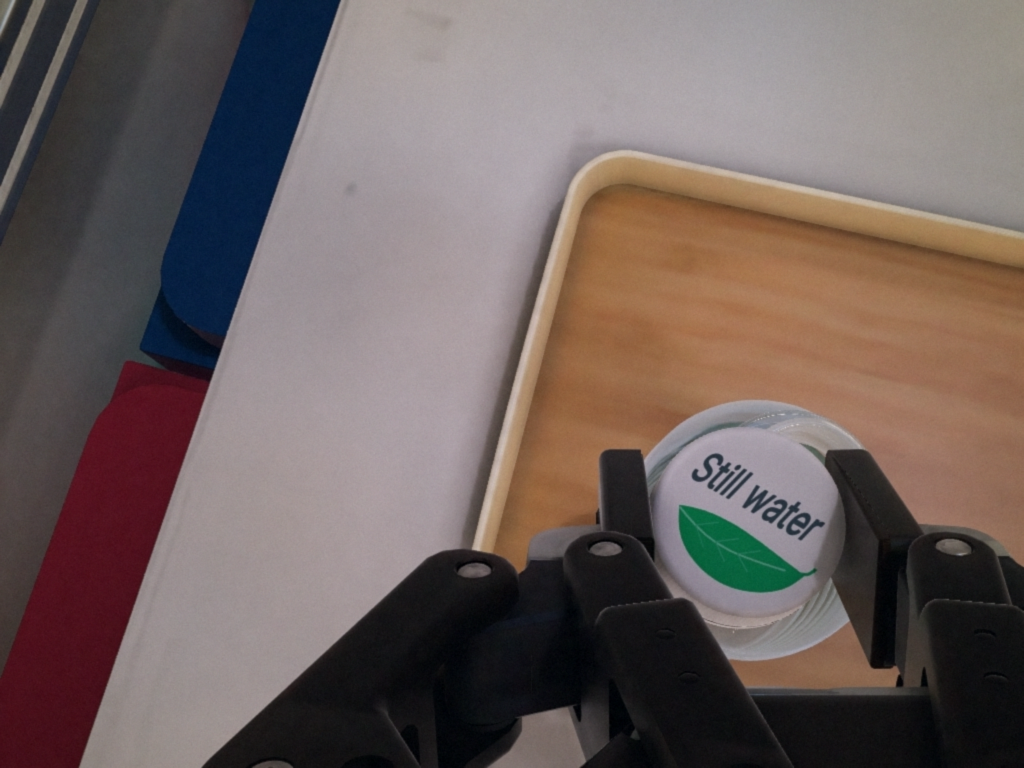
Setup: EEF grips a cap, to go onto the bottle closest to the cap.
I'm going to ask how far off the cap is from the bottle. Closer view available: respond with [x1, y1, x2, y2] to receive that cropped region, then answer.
[450, 218, 1000, 768]
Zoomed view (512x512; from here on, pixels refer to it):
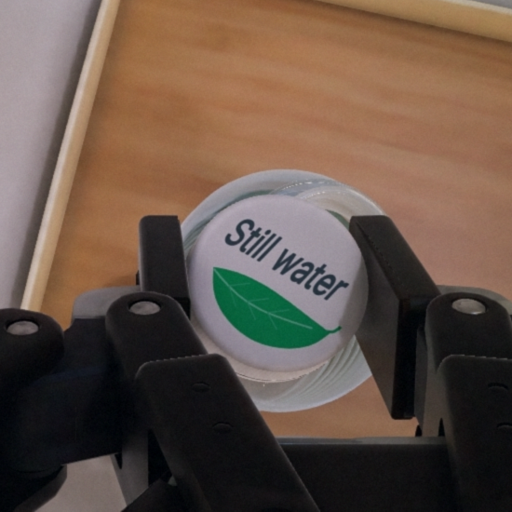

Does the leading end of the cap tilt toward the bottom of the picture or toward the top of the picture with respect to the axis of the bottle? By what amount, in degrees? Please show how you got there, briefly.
Leading end at [266, 294]
10 mm back along its center line: [274, 285]
If it were straight, that would be at [273, 288]
The difference has a component of 2.7 px toward the top of the picture
At about 5.56 px/mm, that's 2.7 / 5.56 = 0.5 mm
Its tail end leans asin(0.5 / 10) = 3° that way, so its leading end points toward the bottom of the picture
So: Down, 3°

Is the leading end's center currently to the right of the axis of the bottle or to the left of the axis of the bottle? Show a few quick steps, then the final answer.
Leading end at [266, 294], bottle at [333, 247]
Gap along the axis ≈ 9.3 mm
Pushed straight on, it lands at [260, 299]
Its miss has a component of 75.9 px to the left
Scale that way ≈ 5.11 px/mm
Offset = 75.9 / 5.11 = 14.9 mm
So: Left

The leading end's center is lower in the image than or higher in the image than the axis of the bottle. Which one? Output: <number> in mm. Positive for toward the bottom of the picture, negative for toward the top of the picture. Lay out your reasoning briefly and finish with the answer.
Leading end at [266, 294], bottle at [333, 247]
Gap along the axis ≈ 9.3 mm
Pushed straight on, it lands at [260, 299]
Its miss has a component of 50.9 px toward the bottom of the picture
Scale that way ≈ 5.05 px/mm
Offset = 50.9 / 5.05 = 10.1 mm
So: 10.1

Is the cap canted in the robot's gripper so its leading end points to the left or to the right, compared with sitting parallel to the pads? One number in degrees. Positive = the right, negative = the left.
0

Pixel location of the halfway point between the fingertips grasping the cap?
[262, 266]

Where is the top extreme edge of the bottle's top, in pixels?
[330, 184]

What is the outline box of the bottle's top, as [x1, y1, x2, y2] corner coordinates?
[268, 184, 399, 312]

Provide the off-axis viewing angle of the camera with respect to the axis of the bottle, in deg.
14°

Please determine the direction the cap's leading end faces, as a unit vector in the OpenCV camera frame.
[0.05, 0.28, 0.96]

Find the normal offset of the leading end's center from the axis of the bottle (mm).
18.0 mm

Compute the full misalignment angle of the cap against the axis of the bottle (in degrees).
3°
